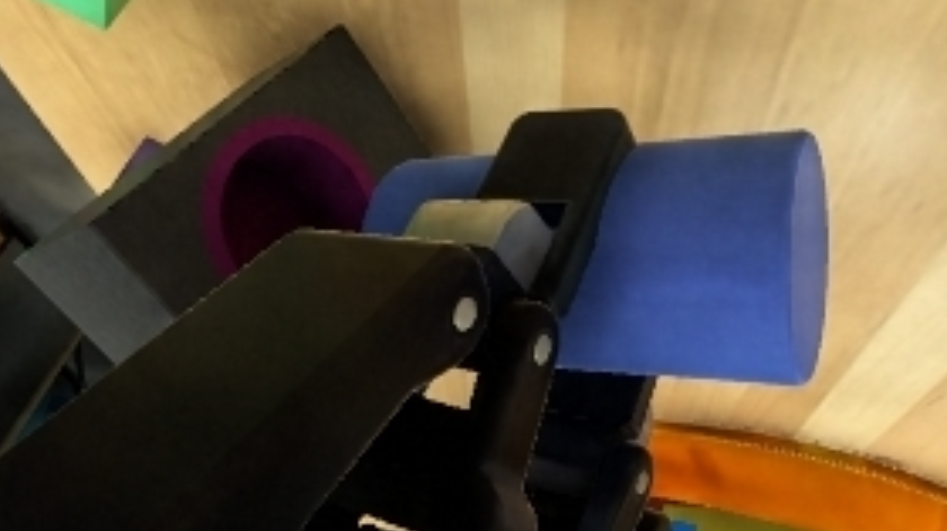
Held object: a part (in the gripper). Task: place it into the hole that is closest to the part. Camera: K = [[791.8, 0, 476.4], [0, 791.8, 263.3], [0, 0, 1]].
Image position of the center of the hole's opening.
(303, 223)
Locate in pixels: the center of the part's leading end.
(417, 258)
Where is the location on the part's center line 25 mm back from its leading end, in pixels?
(527, 260)
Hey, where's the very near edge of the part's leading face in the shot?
(356, 284)
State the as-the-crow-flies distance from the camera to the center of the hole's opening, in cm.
19.5 cm
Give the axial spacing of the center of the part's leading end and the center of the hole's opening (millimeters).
40
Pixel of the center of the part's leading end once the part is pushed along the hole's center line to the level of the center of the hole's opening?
(307, 284)
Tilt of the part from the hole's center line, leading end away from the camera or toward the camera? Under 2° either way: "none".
toward
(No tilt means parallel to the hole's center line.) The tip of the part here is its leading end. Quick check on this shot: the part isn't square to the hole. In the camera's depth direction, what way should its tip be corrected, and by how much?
Away from the camera, 10°
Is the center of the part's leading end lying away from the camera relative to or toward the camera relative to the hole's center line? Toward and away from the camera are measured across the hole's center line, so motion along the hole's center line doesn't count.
toward
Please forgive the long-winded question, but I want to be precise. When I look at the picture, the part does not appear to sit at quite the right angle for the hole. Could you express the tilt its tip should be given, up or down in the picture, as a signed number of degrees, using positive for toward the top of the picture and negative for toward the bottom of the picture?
-12°
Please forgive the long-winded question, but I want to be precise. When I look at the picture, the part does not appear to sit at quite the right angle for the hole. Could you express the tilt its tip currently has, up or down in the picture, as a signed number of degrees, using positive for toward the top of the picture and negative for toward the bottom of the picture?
+12°
